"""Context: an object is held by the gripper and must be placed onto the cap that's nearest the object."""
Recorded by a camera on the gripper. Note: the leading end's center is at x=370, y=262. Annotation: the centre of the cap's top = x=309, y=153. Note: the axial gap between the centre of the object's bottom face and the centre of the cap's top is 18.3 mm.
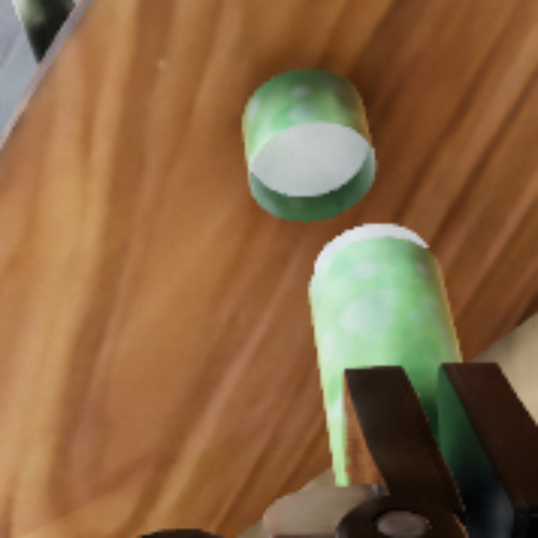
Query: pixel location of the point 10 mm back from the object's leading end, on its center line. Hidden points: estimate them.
x=381, y=313
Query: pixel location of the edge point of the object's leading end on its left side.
x=313, y=273
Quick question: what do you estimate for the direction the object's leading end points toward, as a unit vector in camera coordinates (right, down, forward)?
[-0.04, -0.74, 0.67]
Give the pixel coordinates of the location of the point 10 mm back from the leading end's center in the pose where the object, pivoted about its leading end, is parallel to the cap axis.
x=381, y=313
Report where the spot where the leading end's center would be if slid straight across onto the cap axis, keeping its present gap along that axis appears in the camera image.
x=324, y=237
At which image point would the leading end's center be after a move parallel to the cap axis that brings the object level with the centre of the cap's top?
x=353, y=177
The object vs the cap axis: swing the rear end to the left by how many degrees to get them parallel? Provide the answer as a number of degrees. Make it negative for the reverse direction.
0
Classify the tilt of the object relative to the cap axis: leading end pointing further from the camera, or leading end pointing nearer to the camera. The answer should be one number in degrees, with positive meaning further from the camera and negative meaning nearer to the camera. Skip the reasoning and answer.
-1
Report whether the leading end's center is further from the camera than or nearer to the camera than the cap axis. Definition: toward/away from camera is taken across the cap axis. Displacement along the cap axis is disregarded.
Further
